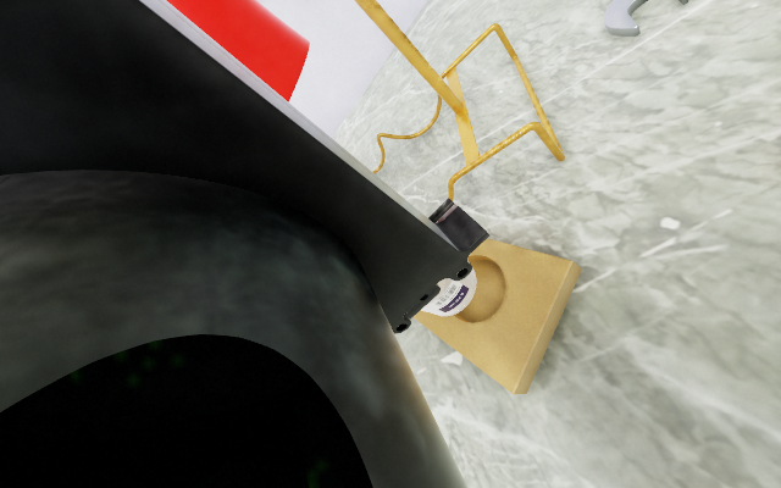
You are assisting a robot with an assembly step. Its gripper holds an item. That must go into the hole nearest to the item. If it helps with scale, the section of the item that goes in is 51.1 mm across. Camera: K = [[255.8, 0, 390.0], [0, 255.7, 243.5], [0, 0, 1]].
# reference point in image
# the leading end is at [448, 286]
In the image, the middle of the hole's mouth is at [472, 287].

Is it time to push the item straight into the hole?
No. Tilt the item's back end 8.1° down in the image, pivoting on its leading end. Move the item 6 mm up in the image and 13 mm toward the camera. Then slide it straight in.
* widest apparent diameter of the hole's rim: 68 px
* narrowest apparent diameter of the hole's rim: 61 px
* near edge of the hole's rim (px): [503, 299]
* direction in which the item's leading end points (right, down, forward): [0.68, 0.45, 0.58]
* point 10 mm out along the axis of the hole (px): [465, 284]
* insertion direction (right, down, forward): [0.73, 0.32, 0.60]
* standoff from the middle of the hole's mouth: 11 mm
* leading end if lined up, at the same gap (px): [464, 284]
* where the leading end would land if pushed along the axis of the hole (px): [456, 289]
